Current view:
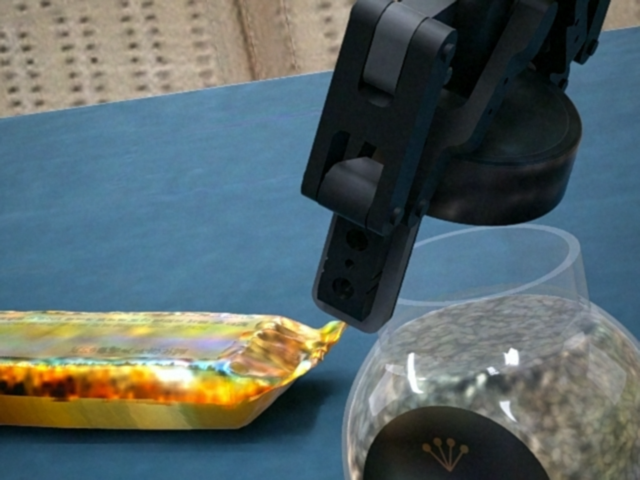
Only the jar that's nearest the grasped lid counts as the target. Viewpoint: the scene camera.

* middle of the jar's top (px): [473, 263]
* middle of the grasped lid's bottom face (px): [451, 159]
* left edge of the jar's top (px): [366, 283]
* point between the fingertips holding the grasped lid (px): [413, 262]
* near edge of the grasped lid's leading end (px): [450, 223]
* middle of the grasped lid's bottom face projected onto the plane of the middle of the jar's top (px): [470, 264]

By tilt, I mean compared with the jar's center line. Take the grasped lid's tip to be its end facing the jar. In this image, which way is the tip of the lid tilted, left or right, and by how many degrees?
Left, 23 degrees

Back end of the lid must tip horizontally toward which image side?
Left

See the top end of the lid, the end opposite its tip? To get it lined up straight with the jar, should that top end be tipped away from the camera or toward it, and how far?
Away from the camera, 16 degrees.

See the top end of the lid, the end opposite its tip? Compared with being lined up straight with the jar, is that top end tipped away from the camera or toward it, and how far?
Toward the camera, 16 degrees.
